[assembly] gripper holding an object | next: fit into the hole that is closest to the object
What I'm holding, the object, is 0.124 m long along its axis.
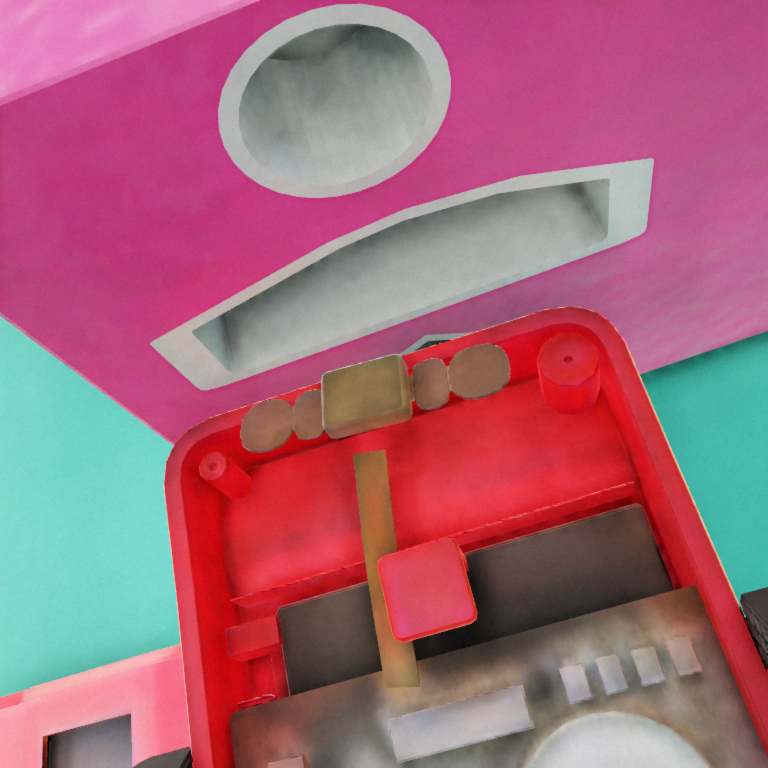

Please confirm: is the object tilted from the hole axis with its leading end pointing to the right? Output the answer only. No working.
yes
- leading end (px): (380, 377)
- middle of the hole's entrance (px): (400, 272)
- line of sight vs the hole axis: 54 degrees
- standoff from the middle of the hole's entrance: 1.58 cm
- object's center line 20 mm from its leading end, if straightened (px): (420, 512)
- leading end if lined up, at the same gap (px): (430, 362)
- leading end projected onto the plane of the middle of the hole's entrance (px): (354, 286)
